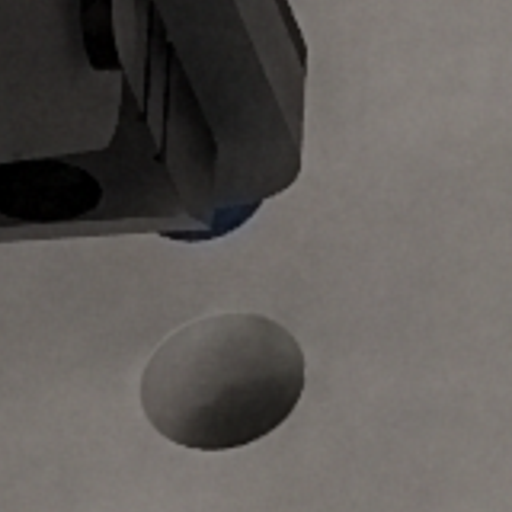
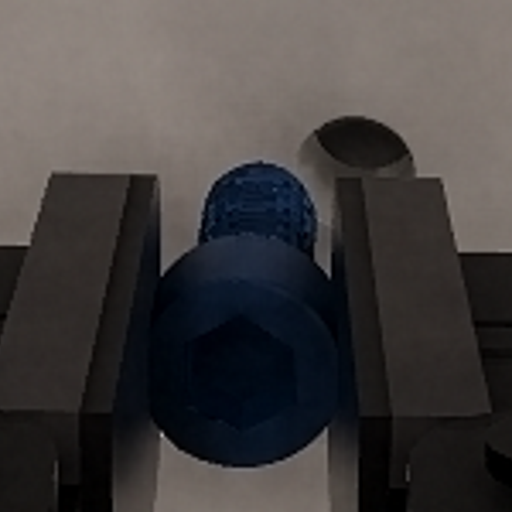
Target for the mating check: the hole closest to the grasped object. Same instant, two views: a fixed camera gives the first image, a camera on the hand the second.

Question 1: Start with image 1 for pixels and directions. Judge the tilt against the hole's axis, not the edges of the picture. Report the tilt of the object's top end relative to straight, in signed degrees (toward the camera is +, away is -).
+4°

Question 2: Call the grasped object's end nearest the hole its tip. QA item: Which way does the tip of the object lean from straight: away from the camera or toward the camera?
The tip leans 4° away from the camera.

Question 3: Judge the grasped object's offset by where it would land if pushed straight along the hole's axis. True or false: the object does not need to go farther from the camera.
True
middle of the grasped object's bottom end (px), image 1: (195, 182)
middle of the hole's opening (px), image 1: (221, 379)
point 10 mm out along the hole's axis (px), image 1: (186, 272)
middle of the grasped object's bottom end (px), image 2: (259, 216)
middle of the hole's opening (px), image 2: (354, 175)
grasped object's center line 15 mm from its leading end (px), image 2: (250, 294)
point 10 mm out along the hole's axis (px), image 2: (344, 221)
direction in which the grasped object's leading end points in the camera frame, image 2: [0.03, -0.29, 0.96]
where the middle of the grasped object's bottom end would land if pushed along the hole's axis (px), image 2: (273, 171)
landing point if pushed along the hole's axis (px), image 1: (230, 287)
